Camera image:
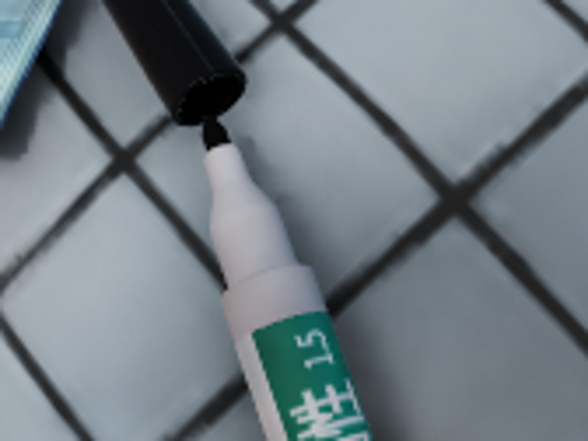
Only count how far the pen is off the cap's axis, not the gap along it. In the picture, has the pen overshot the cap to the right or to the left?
It has overshot to the left.

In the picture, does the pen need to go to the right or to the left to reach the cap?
It needs to go to the right.

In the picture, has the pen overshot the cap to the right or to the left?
It has overshot to the left.

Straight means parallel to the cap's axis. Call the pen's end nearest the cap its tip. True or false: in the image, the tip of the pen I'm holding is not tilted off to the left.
True

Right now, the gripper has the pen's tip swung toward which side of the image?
Right

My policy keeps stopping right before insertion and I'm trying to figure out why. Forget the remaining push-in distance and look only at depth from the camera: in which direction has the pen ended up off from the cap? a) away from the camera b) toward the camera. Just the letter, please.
b

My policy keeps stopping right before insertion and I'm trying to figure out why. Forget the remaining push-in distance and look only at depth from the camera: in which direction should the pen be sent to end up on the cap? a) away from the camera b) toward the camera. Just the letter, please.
a

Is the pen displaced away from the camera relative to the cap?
No
